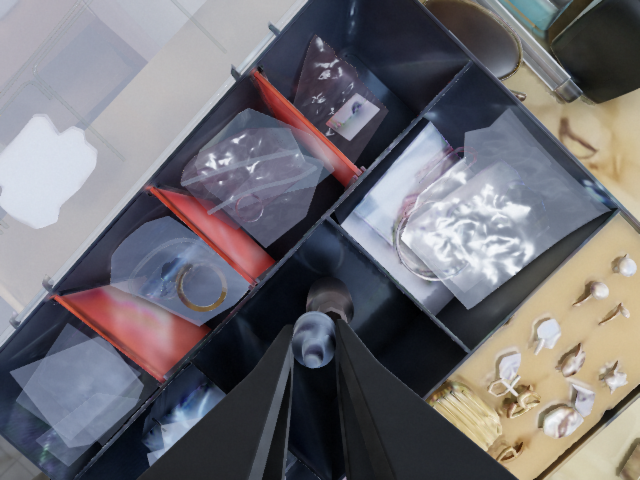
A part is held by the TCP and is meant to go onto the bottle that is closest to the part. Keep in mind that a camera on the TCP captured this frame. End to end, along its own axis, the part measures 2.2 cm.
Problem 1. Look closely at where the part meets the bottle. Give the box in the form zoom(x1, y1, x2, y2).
zoom(260, 280, 360, 380)
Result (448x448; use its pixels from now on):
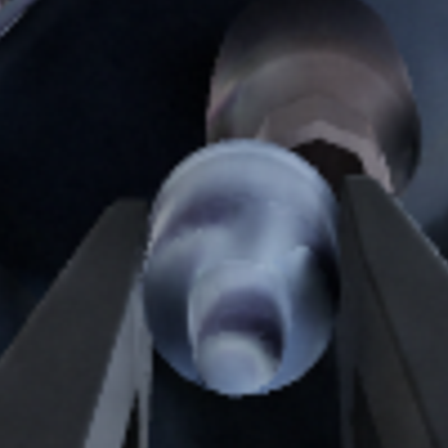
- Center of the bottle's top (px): (317, 193)
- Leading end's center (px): (247, 234)
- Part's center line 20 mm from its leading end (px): (240, 345)
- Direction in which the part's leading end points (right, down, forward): [0.01, -0.07, 1.00]
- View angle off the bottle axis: 20 degrees
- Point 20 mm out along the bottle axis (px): (323, 294)
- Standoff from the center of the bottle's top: 2.2 mm
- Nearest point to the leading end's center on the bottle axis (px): (318, 202)
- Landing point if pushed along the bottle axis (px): (248, 224)

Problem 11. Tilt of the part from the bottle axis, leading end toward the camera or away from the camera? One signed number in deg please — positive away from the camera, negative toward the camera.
0

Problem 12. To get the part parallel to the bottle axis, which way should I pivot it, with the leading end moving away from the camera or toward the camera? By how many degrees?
0 degrees

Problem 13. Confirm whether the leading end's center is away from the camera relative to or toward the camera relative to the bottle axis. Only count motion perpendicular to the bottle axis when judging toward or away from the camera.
Away

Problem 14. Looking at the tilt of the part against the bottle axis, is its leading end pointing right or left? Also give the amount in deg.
Left, 1 degree
